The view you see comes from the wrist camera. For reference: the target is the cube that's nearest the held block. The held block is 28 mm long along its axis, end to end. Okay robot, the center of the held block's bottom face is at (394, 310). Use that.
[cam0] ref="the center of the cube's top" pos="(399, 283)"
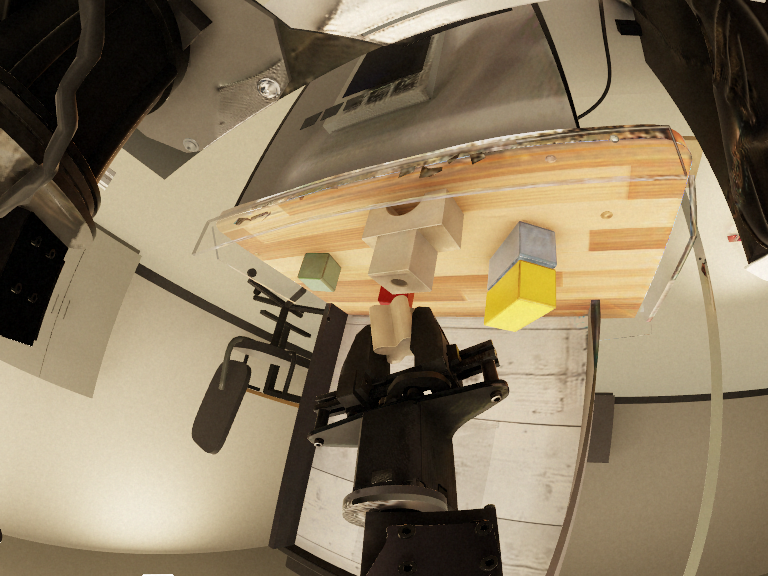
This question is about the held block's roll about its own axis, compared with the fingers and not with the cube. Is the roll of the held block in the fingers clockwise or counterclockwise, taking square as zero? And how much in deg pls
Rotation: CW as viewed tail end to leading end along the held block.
0°
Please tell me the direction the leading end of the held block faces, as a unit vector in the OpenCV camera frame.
[-0.12, -0.78, 0.62]
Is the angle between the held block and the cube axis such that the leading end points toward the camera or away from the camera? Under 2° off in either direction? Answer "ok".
Away
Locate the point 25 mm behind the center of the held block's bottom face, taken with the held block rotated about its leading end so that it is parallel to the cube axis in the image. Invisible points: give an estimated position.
(385, 350)
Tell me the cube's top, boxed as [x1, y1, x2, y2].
[366, 270, 432, 294]
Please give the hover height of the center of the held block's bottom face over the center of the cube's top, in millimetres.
17.7 mm
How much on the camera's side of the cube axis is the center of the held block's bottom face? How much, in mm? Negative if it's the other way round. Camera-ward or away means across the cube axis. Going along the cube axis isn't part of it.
0.0
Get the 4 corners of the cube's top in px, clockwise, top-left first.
(366, 275), (408, 270), (432, 292), (392, 294)
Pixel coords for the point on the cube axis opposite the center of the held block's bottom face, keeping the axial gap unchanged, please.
(394, 310)
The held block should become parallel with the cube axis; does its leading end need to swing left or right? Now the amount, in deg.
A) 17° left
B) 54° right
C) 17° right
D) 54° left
C
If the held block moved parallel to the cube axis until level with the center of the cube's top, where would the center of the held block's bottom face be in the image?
(399, 283)
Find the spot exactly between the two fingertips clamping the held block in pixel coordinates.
(400, 328)
